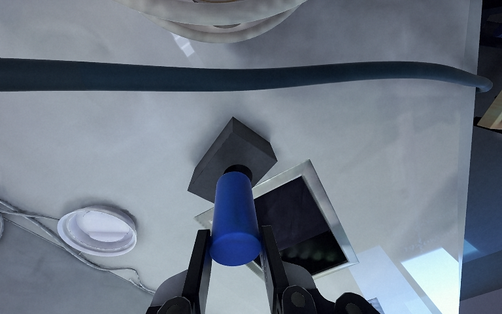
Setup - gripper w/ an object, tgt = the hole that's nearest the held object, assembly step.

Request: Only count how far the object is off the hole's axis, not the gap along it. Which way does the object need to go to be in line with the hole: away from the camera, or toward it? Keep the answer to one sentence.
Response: It needs to go away from the camera.

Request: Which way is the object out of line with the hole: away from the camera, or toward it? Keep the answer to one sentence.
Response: It is out of line toward the camera.

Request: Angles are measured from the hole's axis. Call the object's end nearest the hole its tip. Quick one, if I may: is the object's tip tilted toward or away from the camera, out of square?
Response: Away

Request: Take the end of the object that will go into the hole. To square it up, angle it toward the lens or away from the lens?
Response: Toward the lens

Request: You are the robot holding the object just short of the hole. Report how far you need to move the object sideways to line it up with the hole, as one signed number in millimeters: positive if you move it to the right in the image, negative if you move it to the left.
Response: +3.7 mm
